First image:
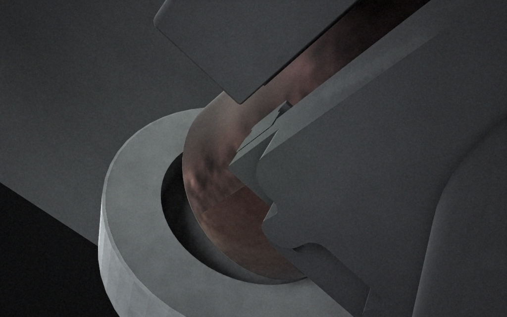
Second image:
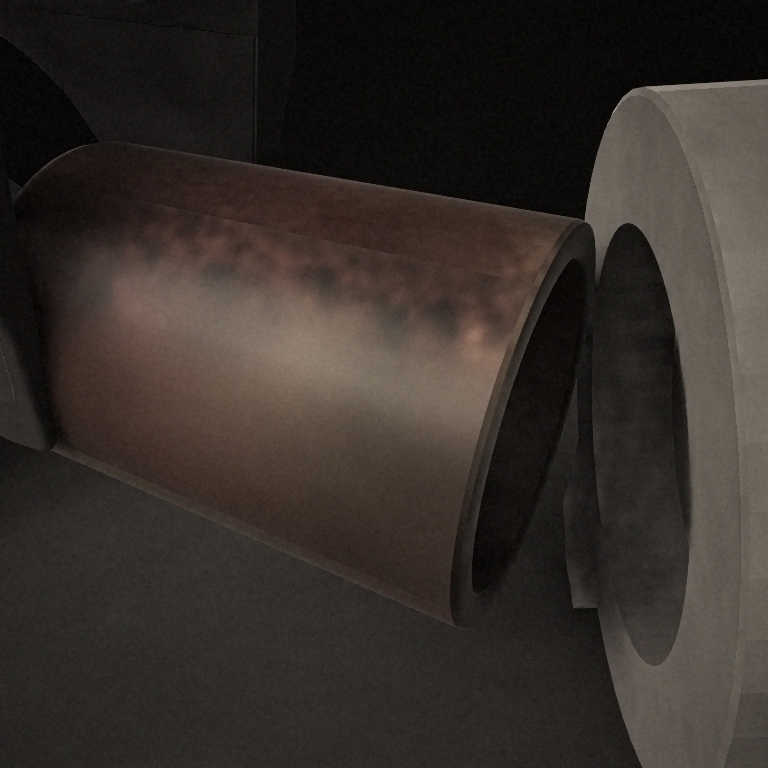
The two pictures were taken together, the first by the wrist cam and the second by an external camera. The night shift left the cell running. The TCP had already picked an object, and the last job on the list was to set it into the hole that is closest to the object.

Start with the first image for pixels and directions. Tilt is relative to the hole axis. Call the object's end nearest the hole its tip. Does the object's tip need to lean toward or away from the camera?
It needs to lean toward the camera.

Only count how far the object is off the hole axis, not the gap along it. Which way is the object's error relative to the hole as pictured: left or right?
Right

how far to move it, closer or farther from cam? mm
farther, 2.0 mm

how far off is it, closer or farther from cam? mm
closer, 2.0 mm

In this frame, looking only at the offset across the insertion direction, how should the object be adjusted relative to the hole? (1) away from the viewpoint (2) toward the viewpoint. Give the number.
1

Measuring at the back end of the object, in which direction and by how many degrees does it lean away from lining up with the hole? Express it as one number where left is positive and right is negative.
-22°

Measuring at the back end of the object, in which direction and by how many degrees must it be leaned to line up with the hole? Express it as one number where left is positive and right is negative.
+22°

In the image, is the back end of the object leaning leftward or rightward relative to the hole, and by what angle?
Rightward, 22°
